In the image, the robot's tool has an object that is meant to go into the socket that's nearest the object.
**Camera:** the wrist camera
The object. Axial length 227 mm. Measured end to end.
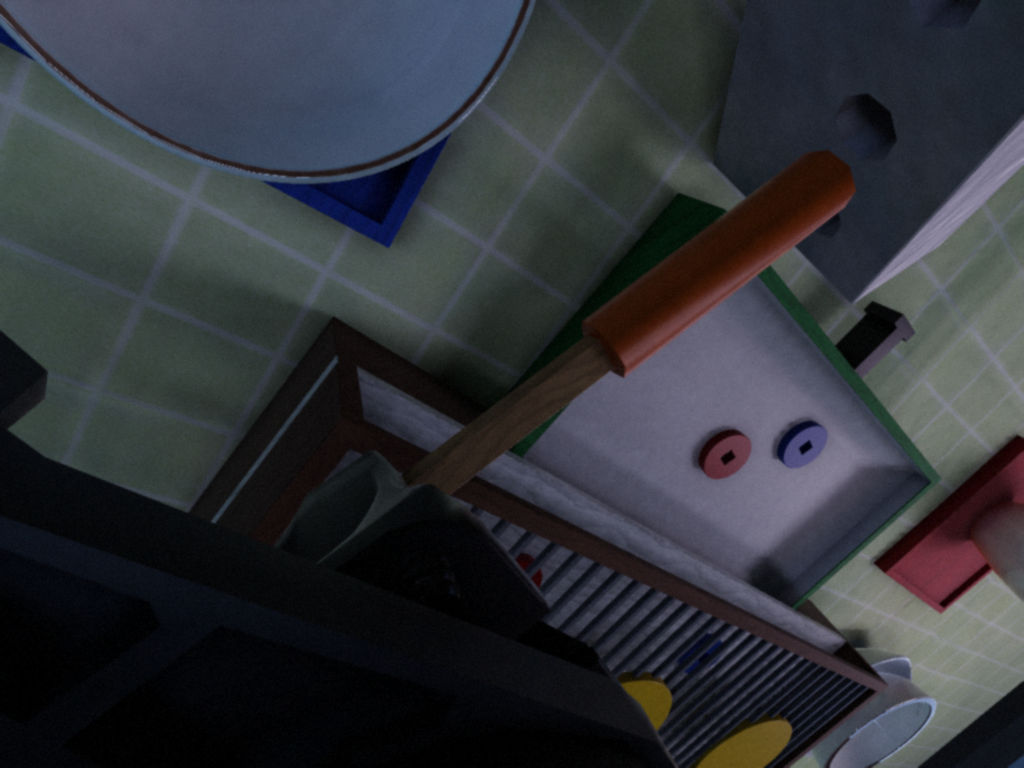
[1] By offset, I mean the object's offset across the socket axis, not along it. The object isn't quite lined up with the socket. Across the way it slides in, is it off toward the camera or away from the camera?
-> toward

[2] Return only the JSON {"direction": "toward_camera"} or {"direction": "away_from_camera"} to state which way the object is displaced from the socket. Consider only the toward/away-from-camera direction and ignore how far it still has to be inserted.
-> {"direction": "toward_camera"}

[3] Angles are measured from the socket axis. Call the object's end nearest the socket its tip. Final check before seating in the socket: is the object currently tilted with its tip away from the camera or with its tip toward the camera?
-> It is tilted with its tip 8° away from the camera.

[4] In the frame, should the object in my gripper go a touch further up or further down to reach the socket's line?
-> up
